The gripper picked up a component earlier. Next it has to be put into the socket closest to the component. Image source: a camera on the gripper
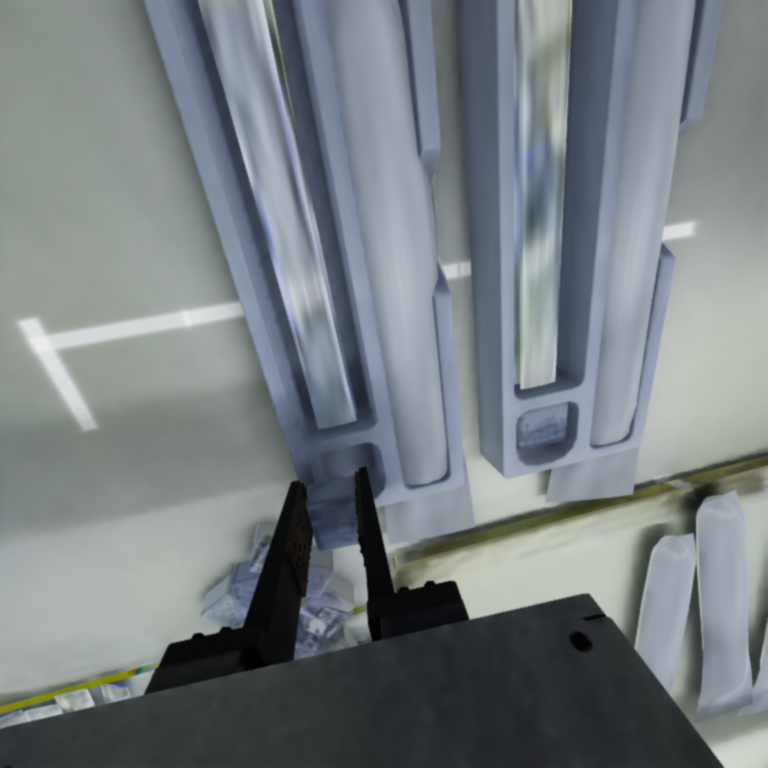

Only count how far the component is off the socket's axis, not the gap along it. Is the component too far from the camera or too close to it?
Too far from the camera, by 14.2 mm.
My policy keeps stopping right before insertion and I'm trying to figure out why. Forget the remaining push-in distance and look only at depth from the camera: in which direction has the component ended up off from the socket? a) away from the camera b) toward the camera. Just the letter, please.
a
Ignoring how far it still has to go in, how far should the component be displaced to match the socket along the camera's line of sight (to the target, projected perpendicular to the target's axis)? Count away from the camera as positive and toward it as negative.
-14.2 mm
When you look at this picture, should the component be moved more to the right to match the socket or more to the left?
right
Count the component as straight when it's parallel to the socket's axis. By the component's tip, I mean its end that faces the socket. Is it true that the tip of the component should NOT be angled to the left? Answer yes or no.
no
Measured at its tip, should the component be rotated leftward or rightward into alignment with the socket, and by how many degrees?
Leftward, 3°
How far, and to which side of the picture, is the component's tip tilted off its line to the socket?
3° to the right
